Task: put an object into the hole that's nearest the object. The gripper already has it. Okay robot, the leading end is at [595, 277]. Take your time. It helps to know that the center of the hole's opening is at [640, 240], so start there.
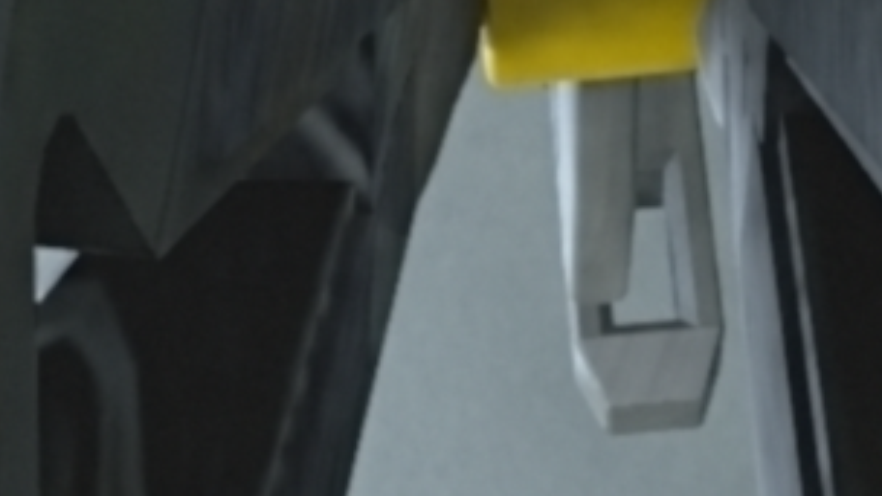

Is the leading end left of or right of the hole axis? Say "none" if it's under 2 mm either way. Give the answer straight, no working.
Left
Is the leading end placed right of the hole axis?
No
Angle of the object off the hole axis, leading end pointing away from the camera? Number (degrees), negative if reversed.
-12.7
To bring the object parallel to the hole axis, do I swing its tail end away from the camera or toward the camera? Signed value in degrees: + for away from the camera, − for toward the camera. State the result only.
-12.7
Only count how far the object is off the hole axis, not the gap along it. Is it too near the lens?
Yes
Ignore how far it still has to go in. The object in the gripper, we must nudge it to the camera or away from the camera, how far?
Away from the camera, 3.6 mm.
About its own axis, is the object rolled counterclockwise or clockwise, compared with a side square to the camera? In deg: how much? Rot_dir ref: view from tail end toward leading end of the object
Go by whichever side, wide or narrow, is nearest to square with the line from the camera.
Counterclockwise, 7.4°
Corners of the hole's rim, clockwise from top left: [594, 165], [669, 158], [686, 318], [610, 325]
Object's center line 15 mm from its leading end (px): [596, 134]
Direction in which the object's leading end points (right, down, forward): [0.01, 0.65, 0.76]
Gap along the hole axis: 4.0 mm
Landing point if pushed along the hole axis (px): [596, 298]
